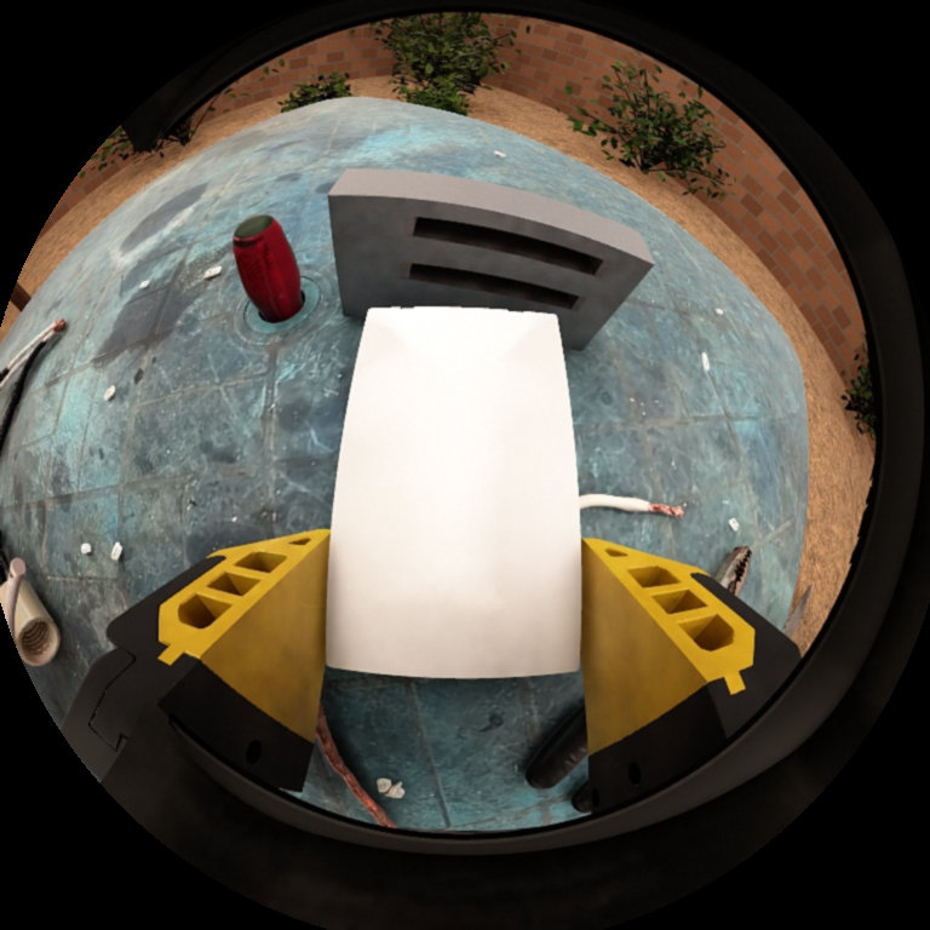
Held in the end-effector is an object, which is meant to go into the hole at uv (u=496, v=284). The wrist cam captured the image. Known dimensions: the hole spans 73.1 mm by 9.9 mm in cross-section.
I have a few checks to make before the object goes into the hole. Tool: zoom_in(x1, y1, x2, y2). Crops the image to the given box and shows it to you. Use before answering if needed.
zoom_in(250, 90, 810, 650)
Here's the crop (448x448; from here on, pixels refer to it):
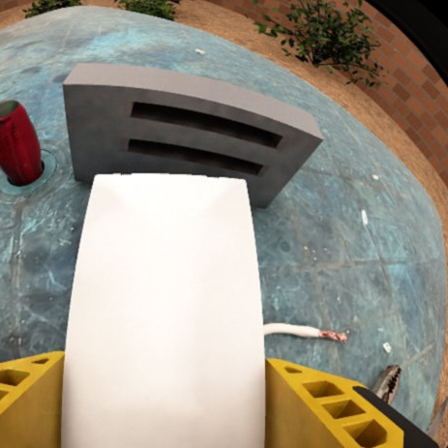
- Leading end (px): [169, 178]
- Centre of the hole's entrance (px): [197, 156]
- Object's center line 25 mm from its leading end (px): [168, 220]
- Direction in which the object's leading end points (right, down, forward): [0.02, -0.95, 0.31]
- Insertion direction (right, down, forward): [0.04, -0.96, 0.29]
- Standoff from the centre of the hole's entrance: 19 mm
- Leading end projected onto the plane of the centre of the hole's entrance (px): [171, 152]

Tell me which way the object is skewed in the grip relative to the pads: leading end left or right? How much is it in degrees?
1° left

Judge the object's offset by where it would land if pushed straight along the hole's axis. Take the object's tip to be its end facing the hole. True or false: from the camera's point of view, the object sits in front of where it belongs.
True

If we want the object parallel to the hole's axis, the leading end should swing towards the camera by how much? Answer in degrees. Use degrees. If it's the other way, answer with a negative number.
1

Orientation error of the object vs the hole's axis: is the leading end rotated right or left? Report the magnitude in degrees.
1° left

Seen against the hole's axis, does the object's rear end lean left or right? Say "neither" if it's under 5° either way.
neither

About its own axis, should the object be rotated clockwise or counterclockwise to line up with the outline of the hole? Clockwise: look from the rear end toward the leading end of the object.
Clockwise

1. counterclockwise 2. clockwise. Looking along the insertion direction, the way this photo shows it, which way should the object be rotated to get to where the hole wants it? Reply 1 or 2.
2
